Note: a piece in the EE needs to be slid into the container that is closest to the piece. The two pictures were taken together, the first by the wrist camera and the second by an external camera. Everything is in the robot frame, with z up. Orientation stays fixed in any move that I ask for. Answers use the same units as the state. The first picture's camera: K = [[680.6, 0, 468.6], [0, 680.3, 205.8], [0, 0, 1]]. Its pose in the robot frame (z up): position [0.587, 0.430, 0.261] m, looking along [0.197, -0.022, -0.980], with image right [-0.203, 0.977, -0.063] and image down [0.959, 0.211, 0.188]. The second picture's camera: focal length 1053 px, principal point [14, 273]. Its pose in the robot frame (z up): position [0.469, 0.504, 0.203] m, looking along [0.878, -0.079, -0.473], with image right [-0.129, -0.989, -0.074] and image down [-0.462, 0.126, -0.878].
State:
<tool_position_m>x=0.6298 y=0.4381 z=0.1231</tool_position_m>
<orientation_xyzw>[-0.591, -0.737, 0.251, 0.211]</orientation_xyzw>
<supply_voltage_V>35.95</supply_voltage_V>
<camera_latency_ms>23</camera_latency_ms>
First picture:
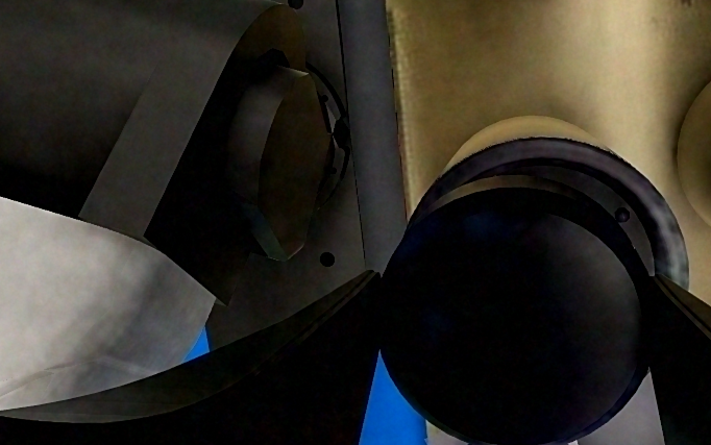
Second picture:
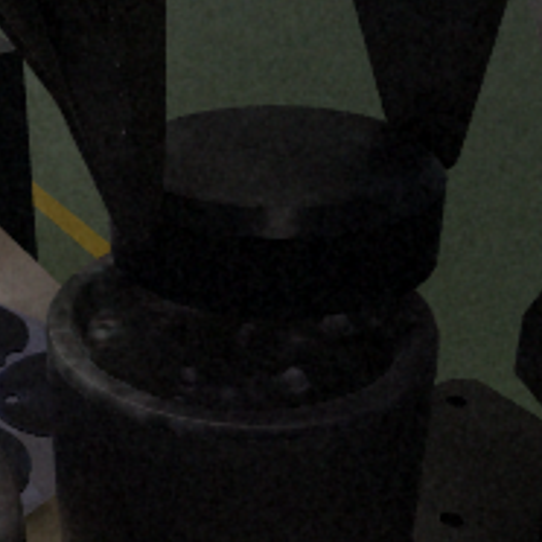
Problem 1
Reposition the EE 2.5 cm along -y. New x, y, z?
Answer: x=0.6298 y=0.4131 z=0.1231

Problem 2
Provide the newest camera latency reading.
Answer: 23 ms

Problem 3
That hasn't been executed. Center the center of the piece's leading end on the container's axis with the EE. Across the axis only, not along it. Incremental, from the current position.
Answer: x=-0.0014 y=0.0064 z=0.0000
